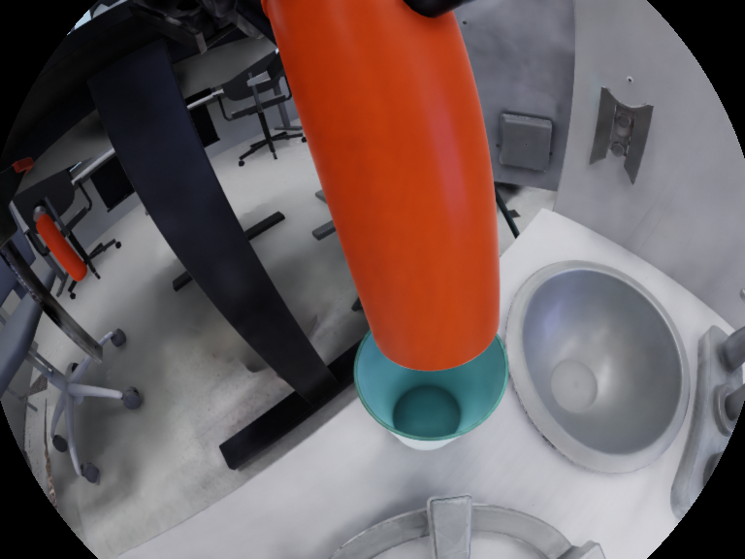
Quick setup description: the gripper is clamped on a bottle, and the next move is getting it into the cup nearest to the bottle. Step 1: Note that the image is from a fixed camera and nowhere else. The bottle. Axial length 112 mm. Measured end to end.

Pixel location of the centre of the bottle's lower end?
(435,322)

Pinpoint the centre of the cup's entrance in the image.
(431,362)

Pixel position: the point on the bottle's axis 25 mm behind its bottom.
(421,240)

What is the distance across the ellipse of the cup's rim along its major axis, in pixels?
148

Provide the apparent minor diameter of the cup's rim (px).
132

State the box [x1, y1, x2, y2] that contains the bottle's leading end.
[374, 285, 498, 373]

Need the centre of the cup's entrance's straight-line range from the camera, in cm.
8.4 cm

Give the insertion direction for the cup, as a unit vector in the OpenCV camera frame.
[0.15, 0.69, 0.71]

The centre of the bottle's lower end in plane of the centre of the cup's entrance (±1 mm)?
No

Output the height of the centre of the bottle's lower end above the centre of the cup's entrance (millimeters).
13.8

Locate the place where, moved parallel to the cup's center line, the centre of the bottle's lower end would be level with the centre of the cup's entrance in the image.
(434,346)

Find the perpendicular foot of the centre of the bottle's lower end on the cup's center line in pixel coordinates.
(433,339)

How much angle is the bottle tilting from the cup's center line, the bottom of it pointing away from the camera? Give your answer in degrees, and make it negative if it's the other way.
-12.8

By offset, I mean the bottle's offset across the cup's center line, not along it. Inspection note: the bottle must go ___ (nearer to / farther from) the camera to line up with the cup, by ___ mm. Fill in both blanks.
Nearer to, 5.6 mm

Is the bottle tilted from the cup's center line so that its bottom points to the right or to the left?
Right
